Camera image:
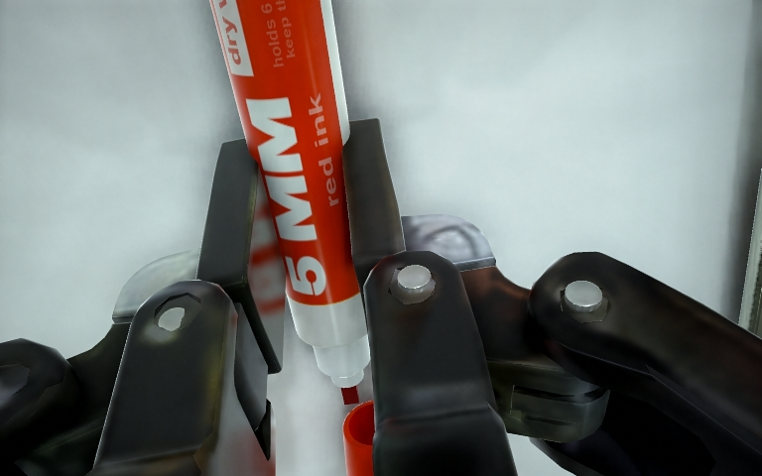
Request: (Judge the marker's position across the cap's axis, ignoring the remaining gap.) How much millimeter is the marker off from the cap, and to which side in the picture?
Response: 4.1 mm to the left
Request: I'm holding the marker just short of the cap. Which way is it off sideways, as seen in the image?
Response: Left.
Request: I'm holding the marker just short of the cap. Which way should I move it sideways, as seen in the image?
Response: Right.
